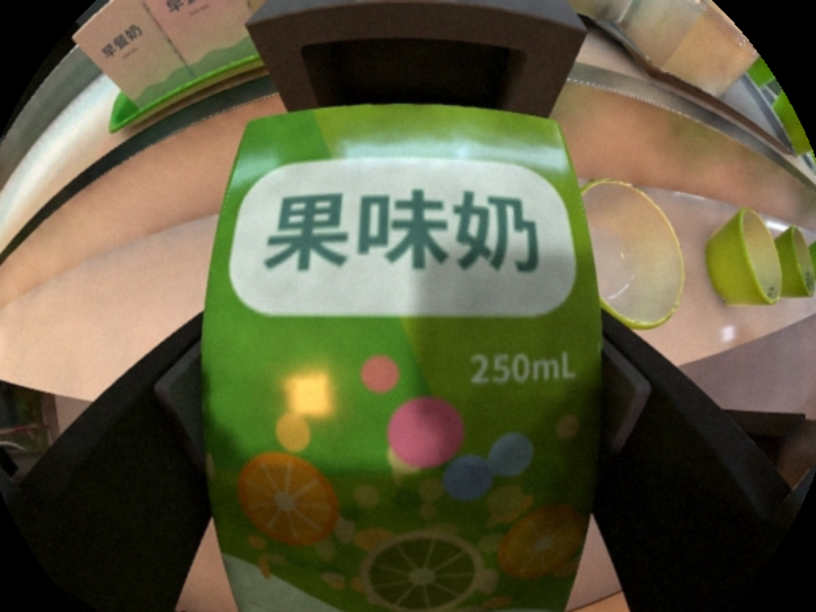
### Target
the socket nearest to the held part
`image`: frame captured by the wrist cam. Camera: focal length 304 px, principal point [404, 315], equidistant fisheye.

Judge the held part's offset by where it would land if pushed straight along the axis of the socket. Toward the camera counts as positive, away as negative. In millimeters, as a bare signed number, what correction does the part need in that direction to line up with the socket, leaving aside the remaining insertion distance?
-6
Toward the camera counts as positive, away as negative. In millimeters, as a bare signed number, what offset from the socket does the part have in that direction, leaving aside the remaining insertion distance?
6
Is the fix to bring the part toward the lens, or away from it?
Away from the lens, 6 mm.
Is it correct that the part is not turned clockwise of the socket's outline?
No
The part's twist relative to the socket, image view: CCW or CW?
CW
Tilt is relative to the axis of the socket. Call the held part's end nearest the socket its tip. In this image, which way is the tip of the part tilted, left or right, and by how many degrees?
Left, 5 degrees
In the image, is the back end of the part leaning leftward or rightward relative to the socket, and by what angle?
Rightward, 5°
